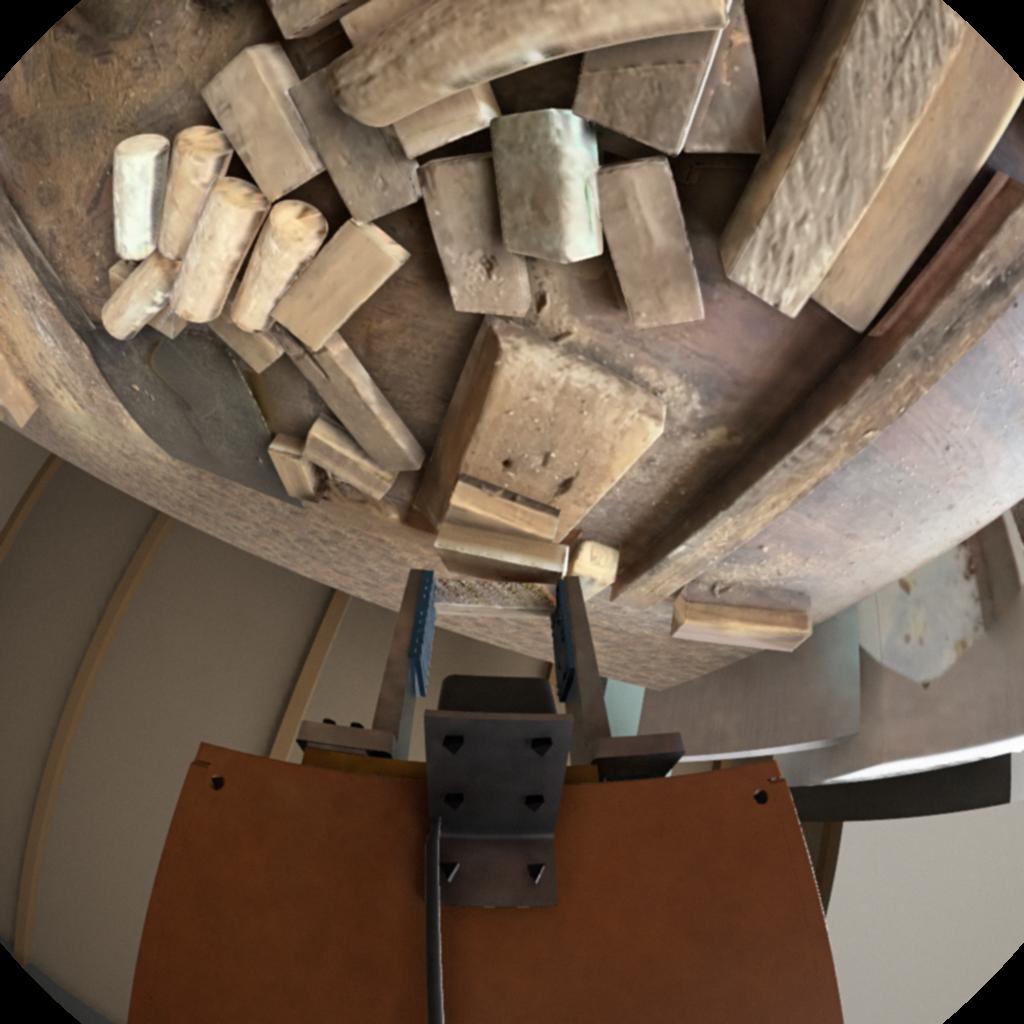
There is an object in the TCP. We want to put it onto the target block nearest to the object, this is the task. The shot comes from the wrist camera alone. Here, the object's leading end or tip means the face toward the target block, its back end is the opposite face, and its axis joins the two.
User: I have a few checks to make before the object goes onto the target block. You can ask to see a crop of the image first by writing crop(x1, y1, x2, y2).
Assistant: crop(370, 450, 640, 720)
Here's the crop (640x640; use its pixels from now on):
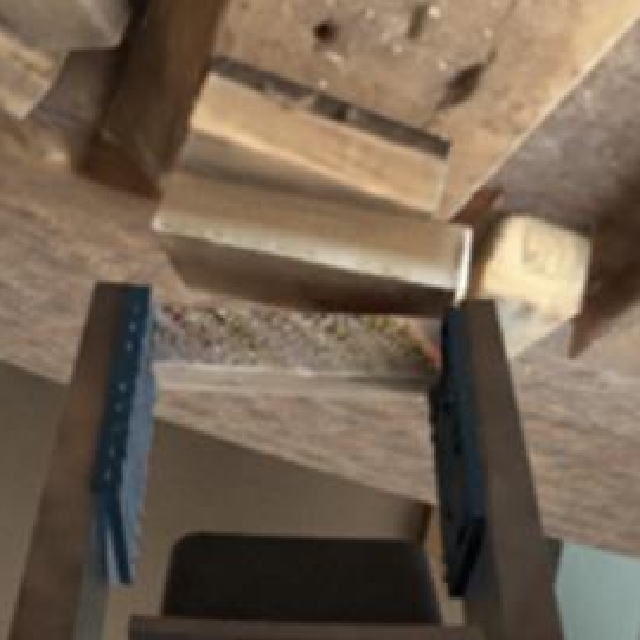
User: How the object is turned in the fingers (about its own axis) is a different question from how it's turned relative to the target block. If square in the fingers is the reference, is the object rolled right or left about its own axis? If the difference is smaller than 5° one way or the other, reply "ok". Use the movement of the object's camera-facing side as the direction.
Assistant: ok
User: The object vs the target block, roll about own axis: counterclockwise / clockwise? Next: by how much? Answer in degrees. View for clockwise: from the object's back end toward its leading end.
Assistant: Clockwise, 10°
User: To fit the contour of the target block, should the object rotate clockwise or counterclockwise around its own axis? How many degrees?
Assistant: Counterclockwise, 10°
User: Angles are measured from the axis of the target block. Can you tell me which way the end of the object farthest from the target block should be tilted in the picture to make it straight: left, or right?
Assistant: Left
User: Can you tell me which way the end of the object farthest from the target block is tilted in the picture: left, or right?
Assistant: Right
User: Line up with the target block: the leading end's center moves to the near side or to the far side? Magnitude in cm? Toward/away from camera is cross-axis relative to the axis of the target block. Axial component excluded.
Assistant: Far side, 0.1 cm
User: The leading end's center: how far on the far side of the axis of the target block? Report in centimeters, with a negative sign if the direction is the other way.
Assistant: -0.1
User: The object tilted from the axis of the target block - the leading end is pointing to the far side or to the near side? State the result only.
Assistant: Near side
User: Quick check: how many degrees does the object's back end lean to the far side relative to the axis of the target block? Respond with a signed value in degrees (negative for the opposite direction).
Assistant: 10
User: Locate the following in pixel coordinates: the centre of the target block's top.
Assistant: (304, 289)
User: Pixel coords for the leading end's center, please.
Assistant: (292, 325)
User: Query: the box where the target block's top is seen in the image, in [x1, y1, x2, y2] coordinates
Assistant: [148, 228, 456, 345]
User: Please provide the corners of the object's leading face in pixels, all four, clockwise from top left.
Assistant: (146, 300), (441, 316), (422, 345), (161, 330)
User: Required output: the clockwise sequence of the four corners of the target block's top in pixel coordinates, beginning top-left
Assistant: (148, 228), (456, 286), (455, 345), (177, 290)
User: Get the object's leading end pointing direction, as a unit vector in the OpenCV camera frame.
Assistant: [0.04, -0.93, 0.37]
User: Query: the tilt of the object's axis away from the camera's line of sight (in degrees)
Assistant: 78°
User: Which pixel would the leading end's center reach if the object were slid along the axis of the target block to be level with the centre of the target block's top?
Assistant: (304, 286)
